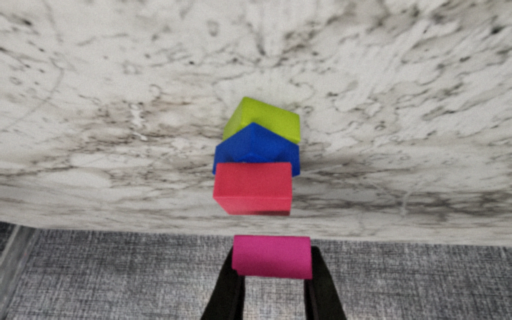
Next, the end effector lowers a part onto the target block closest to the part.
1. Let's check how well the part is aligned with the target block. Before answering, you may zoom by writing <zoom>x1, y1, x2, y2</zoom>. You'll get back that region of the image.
<zoom>170, 120, 360, 310</zoom>
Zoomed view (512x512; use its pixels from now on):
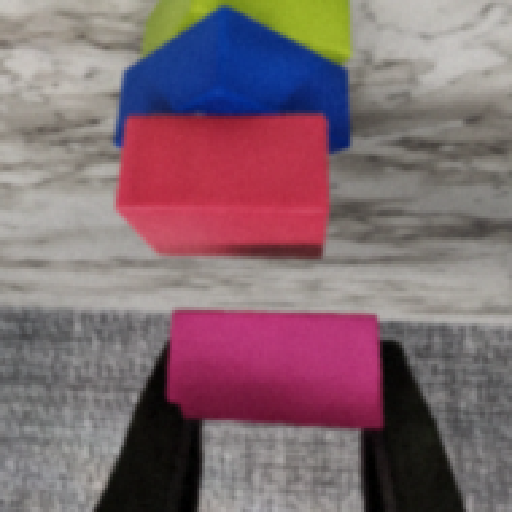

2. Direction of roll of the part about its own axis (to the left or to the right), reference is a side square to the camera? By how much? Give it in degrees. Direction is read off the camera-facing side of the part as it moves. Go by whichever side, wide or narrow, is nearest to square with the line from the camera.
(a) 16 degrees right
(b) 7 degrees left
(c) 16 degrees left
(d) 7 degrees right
b

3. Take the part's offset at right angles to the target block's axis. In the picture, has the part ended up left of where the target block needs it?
No

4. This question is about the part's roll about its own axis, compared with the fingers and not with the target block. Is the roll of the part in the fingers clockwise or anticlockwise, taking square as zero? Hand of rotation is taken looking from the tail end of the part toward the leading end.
anticlockwise

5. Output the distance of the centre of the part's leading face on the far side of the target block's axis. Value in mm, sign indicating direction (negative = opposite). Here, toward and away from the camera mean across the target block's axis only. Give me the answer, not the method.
9

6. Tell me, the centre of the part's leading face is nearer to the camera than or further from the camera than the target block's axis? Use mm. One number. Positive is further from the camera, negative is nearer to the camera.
9

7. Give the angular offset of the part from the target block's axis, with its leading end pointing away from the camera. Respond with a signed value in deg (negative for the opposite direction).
-4

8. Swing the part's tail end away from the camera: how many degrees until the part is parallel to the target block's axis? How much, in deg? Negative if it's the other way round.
-4
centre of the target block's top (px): (230, 238)
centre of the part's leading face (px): (284, 317)
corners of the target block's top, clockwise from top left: (111, 210), (331, 213), (324, 260), (155, 256)
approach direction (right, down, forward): [0.04, -0.90, 0.43]
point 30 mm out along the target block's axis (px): (220, 452)
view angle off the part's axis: 87 degrees
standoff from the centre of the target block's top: 11 mm
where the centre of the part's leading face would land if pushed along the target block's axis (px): (285, 252)
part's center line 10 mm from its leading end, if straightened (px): (284, 384)
